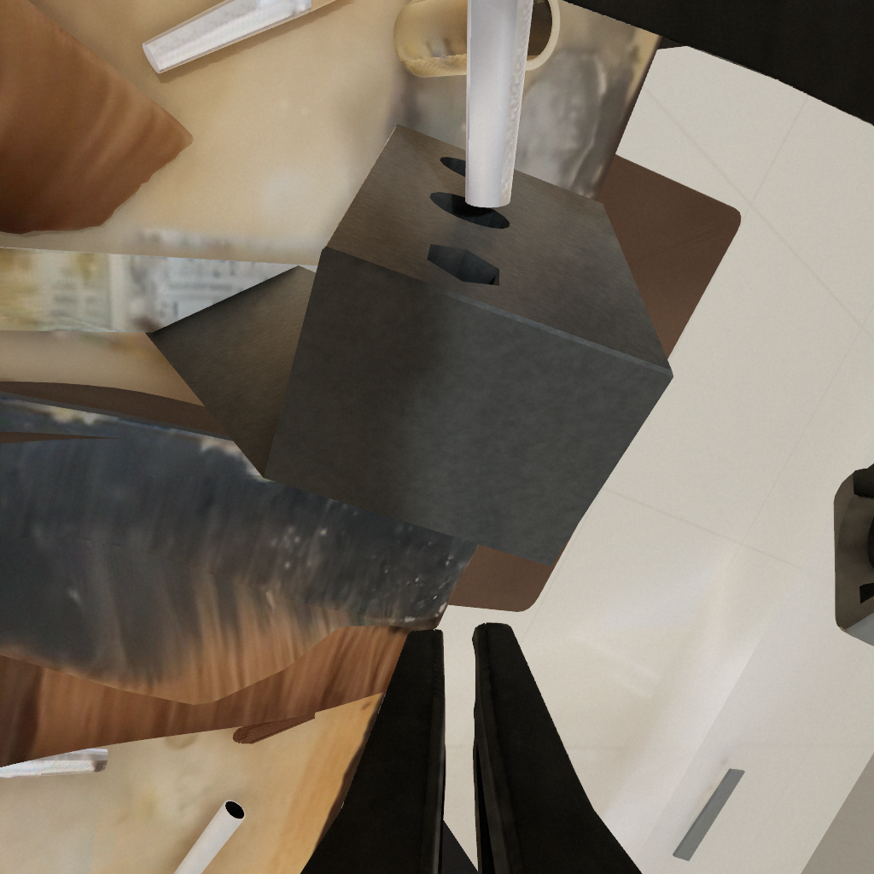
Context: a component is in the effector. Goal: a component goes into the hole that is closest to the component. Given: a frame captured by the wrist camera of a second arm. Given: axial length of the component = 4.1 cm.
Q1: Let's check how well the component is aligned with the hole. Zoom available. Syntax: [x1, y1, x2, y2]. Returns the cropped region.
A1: [340, 0, 740, 400]
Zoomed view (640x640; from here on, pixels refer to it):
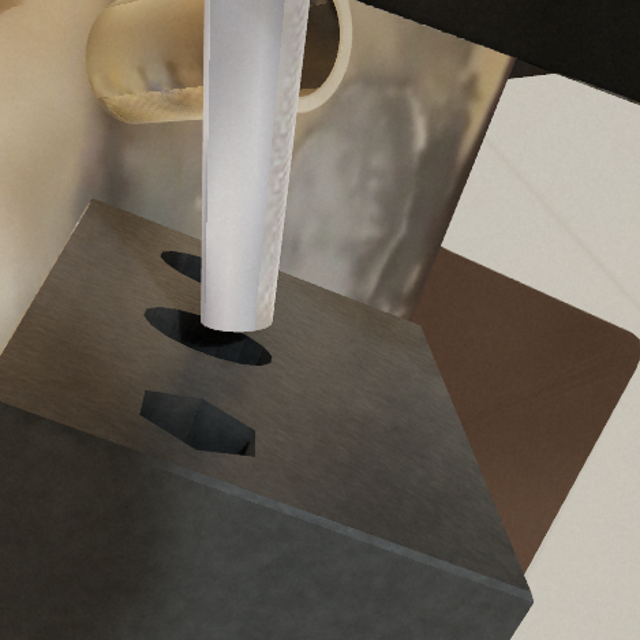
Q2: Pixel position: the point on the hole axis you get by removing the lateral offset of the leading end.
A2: (217, 311)
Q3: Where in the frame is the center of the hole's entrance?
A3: (208, 335)
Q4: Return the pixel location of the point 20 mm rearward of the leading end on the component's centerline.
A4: (252, 74)
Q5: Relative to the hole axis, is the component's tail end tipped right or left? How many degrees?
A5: Left, 17°
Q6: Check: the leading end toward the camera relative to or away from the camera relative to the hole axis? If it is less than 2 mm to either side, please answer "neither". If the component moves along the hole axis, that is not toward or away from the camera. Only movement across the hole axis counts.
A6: neither
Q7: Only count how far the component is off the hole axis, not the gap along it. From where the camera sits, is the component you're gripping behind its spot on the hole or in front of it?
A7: In front
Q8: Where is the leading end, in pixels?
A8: (236, 322)
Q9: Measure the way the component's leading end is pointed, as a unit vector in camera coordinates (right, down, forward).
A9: [-0.01, 0.71, 0.70]
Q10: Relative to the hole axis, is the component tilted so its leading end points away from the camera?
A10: Yes
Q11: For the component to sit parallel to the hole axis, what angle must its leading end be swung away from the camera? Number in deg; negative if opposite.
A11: -11
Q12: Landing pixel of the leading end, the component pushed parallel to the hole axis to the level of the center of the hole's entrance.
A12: (227, 346)
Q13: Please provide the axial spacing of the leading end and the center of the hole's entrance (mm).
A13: 2.3 mm
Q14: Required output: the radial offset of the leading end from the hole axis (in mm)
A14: 2.1 mm
